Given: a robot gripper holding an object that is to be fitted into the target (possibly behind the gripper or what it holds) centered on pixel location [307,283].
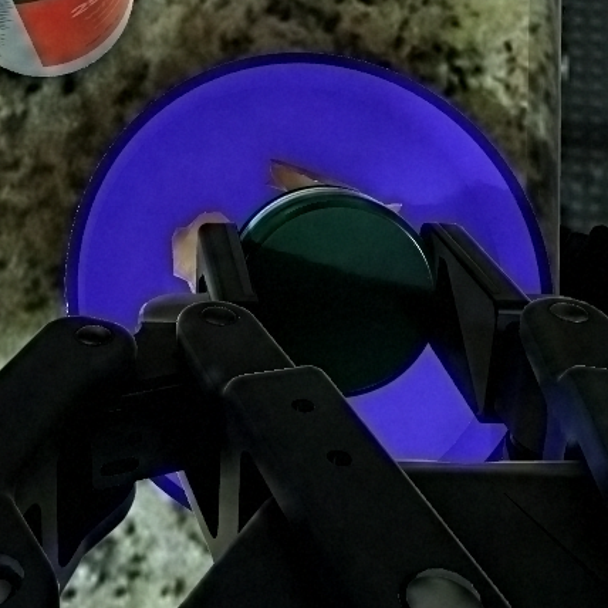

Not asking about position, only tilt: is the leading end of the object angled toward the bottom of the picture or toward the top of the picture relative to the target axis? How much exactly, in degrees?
Up, 17 degrees
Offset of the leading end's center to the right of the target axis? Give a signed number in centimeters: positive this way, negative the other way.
-0.2
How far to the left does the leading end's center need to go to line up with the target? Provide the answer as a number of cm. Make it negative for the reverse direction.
-0.2
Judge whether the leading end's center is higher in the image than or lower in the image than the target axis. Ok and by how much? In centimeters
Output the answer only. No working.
0.0 cm
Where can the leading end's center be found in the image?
[321, 280]
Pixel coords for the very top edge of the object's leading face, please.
[322, 184]
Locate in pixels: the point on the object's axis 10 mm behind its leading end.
[332, 294]
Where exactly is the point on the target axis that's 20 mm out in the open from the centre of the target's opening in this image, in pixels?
[323, 279]
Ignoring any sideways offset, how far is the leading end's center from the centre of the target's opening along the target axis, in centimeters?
Can't tell exactly when looking along the axis: about 1.5 to 3.6 cm. A side view would help.
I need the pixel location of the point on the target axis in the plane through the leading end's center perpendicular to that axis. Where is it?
[330, 278]
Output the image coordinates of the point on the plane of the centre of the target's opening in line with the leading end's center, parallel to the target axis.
[299, 284]
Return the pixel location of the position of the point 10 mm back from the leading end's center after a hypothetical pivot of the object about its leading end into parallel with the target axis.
[331, 278]
